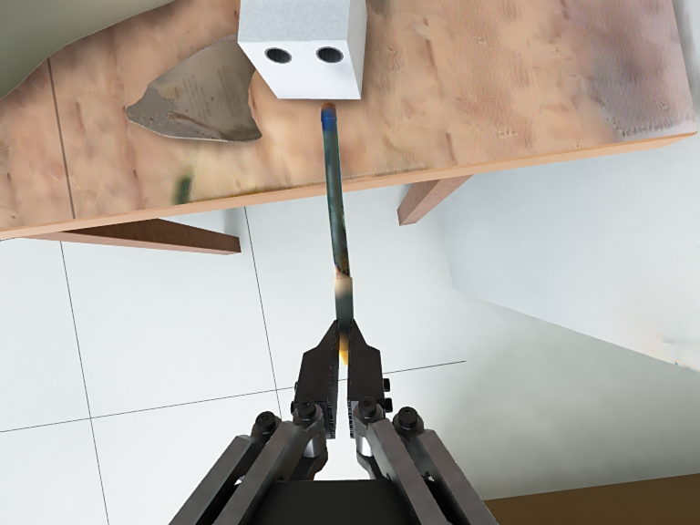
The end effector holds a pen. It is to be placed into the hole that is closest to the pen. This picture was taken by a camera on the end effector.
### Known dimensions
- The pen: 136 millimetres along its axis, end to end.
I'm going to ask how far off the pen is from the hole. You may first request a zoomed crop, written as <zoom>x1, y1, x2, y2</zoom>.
<zoom>280, 20, 420, 160</zoom>
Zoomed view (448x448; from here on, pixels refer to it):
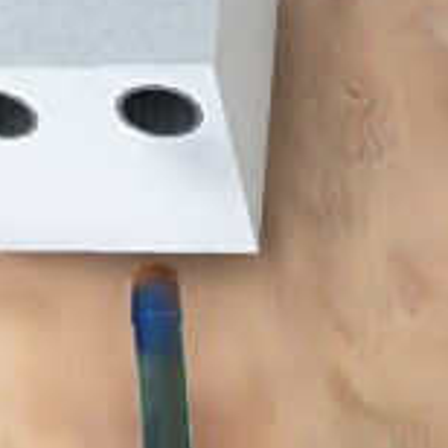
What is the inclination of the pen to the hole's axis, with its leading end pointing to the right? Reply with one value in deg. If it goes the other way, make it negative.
-9
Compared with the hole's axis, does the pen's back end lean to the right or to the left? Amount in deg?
right, 9 degrees
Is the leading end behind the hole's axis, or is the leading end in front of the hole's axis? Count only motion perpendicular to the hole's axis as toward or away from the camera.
behind
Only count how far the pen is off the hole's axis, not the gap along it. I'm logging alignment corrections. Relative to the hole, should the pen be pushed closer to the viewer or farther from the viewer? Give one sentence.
It should be pushed closer to the viewer.
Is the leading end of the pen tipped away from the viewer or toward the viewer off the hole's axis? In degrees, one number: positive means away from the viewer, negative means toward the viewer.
2
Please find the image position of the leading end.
(154, 268)
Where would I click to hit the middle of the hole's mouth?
(159, 112)
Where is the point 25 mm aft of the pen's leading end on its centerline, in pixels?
(165, 419)
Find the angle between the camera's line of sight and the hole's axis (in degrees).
59 degrees
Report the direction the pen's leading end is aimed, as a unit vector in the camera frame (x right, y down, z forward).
[-0.07, -1.00, 0.02]
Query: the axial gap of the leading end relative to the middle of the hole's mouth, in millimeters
21.4 mm
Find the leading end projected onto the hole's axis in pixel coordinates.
(148, 247)
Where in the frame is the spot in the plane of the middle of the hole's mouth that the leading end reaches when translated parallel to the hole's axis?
(164, 138)
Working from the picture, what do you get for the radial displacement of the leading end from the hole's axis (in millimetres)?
7.0 mm
